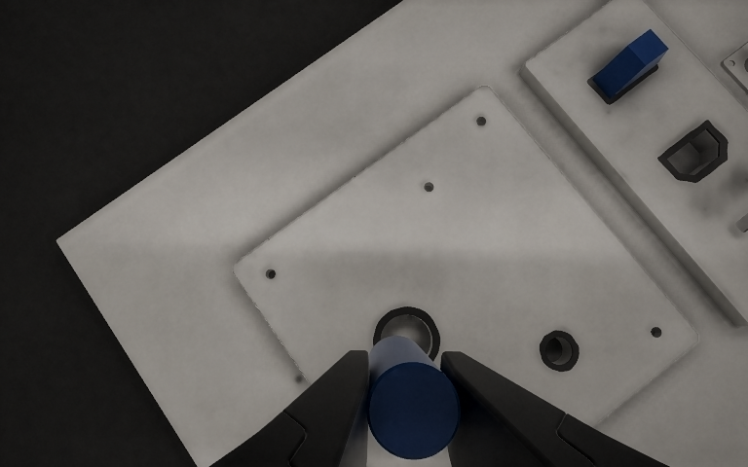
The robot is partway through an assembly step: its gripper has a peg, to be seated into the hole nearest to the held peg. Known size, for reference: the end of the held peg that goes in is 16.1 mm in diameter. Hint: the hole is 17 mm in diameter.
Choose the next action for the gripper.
Swing the peg's tail end 2° left and 4° toward the top of the picture, pivoting on its leading end. Shift the peg 4 mm right and 5 mm toward the top of the picture. Then guide it straight in.
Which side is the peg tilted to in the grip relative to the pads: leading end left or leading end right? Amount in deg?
1° right
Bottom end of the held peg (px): [396, 365]
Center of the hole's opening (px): [406, 341]
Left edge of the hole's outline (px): [380, 341]
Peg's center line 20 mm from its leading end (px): [401, 379]
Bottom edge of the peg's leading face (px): [396, 396]
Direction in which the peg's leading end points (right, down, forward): [-0.02, 0.11, 0.99]
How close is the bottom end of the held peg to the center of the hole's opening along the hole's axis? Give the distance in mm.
Unclear when looking along the axis: probably 14 to 32 mm. A side view would help.
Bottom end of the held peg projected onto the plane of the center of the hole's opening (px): [394, 357]
